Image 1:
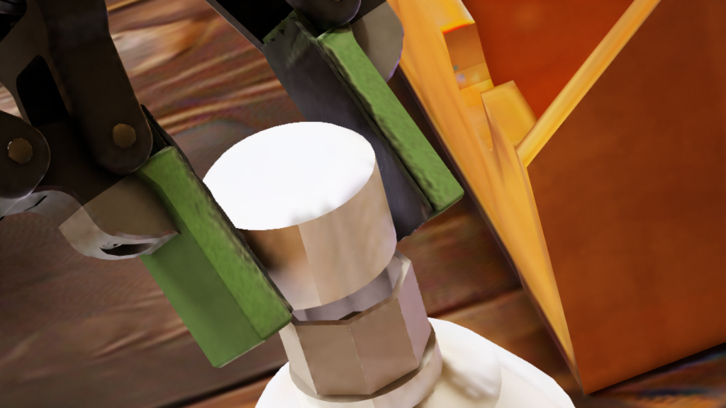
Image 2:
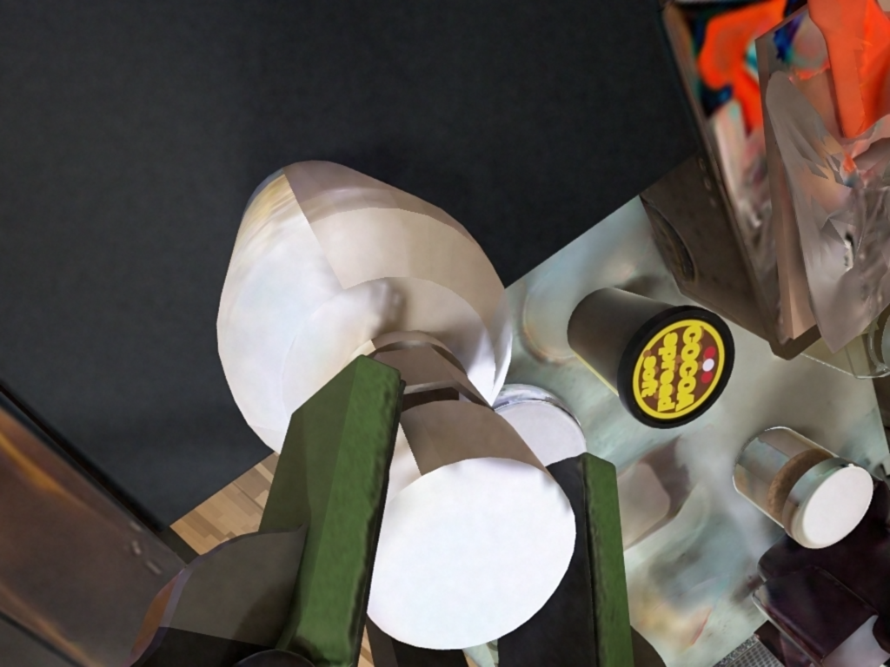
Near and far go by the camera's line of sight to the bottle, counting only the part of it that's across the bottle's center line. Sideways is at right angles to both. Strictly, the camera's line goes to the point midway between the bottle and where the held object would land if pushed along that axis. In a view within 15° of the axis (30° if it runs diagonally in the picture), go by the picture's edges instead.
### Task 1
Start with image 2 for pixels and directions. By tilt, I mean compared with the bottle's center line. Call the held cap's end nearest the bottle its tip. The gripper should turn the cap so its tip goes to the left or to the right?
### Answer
So the tip goes to the left.
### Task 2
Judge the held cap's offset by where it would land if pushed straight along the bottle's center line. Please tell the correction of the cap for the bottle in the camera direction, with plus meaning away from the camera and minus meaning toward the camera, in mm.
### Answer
-4.0 mm
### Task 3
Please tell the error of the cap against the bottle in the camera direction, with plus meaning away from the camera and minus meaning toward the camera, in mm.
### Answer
+4.0 mm
